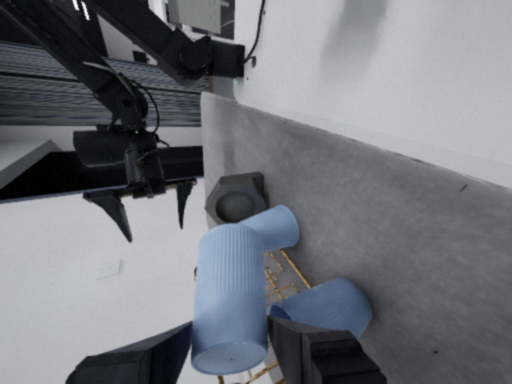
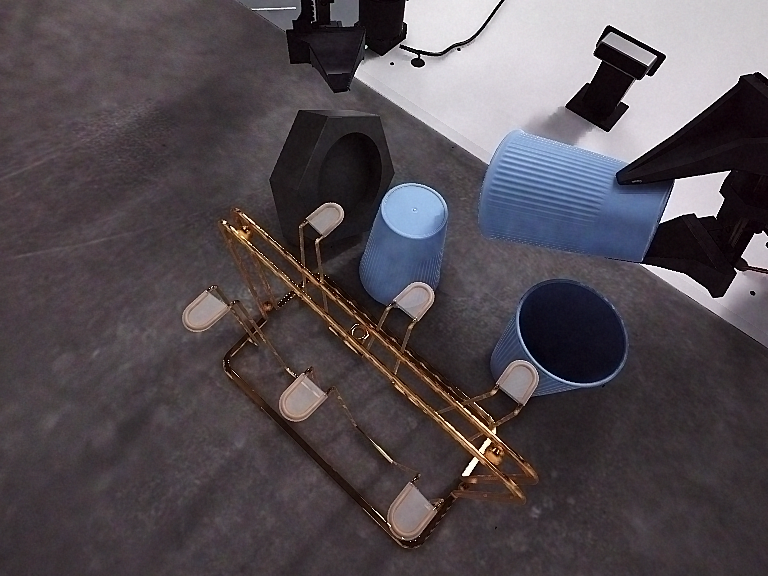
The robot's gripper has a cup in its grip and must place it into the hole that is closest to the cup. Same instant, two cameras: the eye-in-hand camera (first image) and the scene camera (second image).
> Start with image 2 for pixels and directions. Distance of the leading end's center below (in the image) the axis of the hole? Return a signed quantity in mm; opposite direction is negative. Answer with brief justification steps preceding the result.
Leading end at (503, 186), hole at (351, 180)
Gap along the axis ≈ 136.1 mm
Pushed straight in, it lands at (372, 152)
Its miss has a component of 33.0 px up in the image
Scale that way ≈ 1.1 px/mm
Offset = 33.0 / 1.1 = 30.0 mm
Final answer: -30.0
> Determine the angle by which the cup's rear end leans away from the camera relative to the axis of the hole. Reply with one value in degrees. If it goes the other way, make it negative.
2
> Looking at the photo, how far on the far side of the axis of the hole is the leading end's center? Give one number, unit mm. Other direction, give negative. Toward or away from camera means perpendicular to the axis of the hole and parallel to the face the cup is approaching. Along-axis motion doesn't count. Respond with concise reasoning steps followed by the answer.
Image 2: leading end at (503, 186), hole at (351, 180)
Image 1: leading end at (231, 249), hole at (236, 208)
Let g be the gap along the axis, d the offset away from image 2's camera, and s the offset downward in image 2
s ≈ -30.1 mm
In image 2 it looks 113.3 mm out along the axis: 0.75 g + 0.66 d + 0.03 s = 113.3
In image 1 it looks 51.8 mm out along the axis: 0.59 g - 0.55 d + 0.6 s = 51.8
Solving: g = 135.8 mm, d = 18.7 mm
Final answer: 18.7
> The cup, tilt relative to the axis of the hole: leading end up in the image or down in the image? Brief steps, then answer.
Leading end at (503, 186)
50 mm back along its center line: (568, 201)
If it were straight, that would be at (567, 203)
The difference has a component of 2.4 px up in the image
At about 1.47 px/mm, that's 2.4 / 1.47 = 1.6 mm
Its rear end leans asin(1.6 / 50) = 2° that way, so its leading end points down in the image
Final answer: down
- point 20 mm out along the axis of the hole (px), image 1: (236, 214)
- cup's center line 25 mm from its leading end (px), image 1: (231, 265)
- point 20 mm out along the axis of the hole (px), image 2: (367, 185)
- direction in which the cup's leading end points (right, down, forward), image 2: [-0.79, -0.33, 0.51]
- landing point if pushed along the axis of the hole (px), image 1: (232, 194)
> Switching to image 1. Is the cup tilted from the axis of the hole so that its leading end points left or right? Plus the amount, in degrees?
0°
